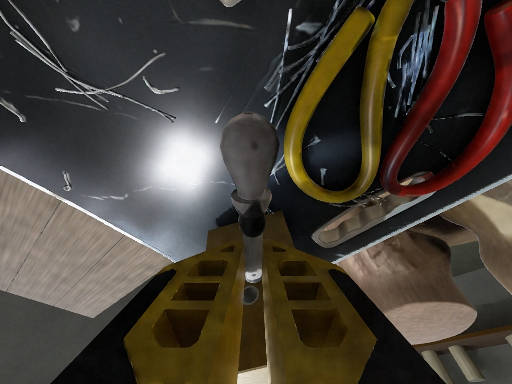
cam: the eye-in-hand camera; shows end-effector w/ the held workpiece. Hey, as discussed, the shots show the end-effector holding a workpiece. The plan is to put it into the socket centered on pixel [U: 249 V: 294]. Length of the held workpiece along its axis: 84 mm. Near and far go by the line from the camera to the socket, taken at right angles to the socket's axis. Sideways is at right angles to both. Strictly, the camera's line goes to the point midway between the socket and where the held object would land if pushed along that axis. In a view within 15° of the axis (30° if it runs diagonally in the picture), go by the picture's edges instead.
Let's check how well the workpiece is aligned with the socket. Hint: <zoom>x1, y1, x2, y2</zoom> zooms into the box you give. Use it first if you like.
<zoom>210, 220, 310, 320</zoom>
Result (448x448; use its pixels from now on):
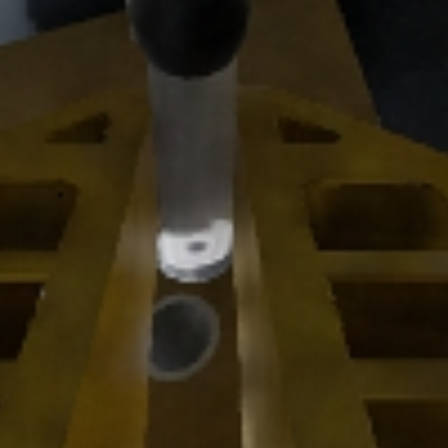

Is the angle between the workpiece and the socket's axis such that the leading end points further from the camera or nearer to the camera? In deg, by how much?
7 degrees further

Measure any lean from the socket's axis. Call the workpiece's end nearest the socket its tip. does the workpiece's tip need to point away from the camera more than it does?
no

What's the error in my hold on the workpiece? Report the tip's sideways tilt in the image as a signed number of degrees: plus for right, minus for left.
-13°

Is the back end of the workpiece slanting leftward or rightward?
It slants rightward.

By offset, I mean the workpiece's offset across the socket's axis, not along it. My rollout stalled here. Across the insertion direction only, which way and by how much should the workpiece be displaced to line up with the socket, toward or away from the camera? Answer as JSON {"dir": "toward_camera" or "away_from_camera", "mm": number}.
{"dir": "away_from_camera", "mm": 5.0}

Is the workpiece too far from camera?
No

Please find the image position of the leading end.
(197, 266)

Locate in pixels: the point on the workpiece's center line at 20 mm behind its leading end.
(195, 163)

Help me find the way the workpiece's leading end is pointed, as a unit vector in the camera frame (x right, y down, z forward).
[0.00, 0.80, 0.60]

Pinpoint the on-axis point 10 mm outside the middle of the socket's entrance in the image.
(153, 297)

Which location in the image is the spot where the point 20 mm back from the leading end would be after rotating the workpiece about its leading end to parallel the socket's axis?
(147, 166)

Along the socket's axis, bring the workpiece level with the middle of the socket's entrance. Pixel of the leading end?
(233, 340)

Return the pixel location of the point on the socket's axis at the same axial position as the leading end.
(133, 263)

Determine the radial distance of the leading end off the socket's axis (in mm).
8.0
